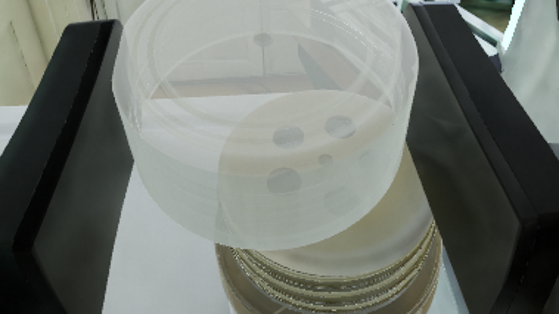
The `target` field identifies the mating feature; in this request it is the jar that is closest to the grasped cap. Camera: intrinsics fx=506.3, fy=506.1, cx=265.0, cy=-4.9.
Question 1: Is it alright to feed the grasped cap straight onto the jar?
Not yet. Tilt the grasped cap's tail end 7 degrees further from the camera, pivoting on its bottom. Move the grasped cap 9.8 mm to the right and 2.4 mm further from the camera. Then push it straight on.

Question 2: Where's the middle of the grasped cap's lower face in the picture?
(267, 118)

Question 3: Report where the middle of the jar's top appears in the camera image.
(325, 159)

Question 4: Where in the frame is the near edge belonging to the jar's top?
(335, 264)

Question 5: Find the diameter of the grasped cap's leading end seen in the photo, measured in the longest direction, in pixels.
270 px

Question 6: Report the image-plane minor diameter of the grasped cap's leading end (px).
218 px

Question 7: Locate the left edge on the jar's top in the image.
(216, 161)

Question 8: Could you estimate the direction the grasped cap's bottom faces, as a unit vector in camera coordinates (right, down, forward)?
[0.03, 0.80, 0.60]

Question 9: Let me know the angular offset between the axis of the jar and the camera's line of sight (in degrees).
42 degrees

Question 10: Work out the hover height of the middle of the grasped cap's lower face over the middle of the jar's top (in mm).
12.6 mm

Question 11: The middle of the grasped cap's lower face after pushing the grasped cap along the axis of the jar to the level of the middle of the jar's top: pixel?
(271, 170)

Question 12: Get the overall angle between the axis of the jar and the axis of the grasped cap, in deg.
7 degrees
